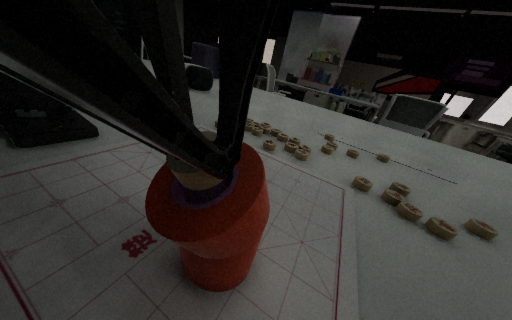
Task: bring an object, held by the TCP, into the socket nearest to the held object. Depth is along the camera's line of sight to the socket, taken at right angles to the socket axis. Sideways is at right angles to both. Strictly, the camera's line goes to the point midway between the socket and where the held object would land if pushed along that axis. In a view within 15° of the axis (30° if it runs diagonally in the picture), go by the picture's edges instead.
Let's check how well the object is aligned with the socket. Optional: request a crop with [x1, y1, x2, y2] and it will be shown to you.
[150, 120, 270, 240]
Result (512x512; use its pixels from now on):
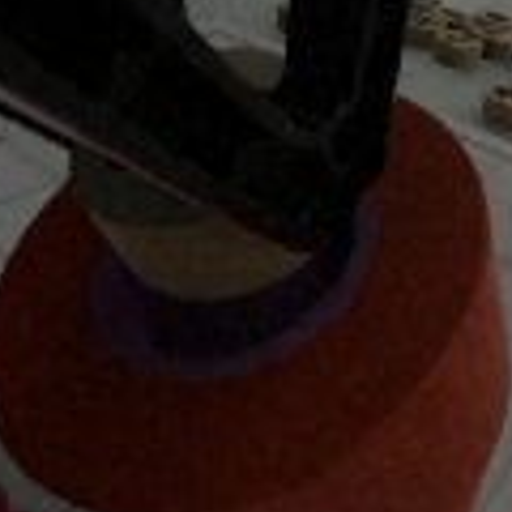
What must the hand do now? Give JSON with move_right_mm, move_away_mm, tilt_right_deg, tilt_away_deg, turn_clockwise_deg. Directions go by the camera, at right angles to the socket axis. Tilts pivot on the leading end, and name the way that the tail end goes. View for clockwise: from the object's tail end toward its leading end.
{"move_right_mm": -2.4, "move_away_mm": -0.8, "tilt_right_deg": -2, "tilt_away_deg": 1, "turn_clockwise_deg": 0}
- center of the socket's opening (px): x=235, y=243
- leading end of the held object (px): x=238, y=205
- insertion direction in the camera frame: [0.14, 0.66, 0.74]
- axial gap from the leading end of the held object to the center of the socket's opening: 4 mm
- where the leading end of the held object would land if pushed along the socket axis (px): x=251, y=227
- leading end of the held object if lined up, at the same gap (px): x=222, y=221
